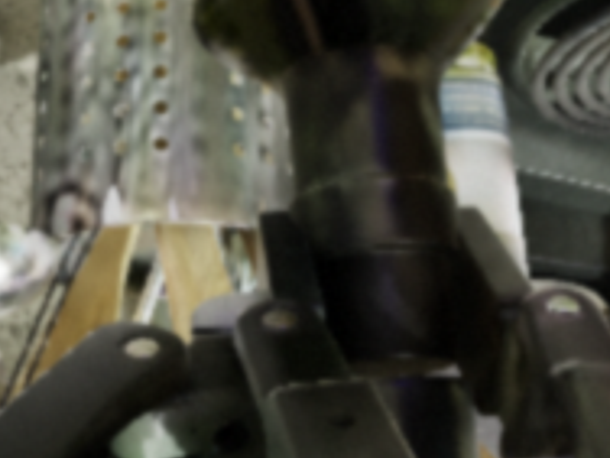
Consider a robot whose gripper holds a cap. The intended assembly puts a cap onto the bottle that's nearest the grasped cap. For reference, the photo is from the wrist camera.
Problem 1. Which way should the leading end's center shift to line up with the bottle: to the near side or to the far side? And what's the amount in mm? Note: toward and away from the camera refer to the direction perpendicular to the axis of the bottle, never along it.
Can't tell exactly from this view: somewhere between 7.0 mm to the near side and 9.0 mm to the far side. I'd look again from closer, or from another side.

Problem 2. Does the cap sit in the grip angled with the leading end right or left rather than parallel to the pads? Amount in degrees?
Unclear from this view: somewhere between 33.0 degrees left and 21.0 degrees right. I'd look again from closer, or from another side.

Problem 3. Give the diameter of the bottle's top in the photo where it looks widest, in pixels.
144 px

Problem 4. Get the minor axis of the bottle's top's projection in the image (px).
21 px

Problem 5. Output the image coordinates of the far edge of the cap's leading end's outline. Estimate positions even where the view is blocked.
[384, 398]

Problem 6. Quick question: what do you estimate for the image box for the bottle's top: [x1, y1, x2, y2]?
[312, 357, 456, 381]

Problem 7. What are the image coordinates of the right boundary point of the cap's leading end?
[473, 381]

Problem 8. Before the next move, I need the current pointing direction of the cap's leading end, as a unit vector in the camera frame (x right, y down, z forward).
[-0.02, -0.94, 0.33]

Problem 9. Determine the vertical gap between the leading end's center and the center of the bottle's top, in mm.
3.3 mm

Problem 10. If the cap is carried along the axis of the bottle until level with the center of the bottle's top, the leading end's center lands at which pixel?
[383, 368]

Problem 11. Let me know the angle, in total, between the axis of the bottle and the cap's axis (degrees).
0.3 degrees
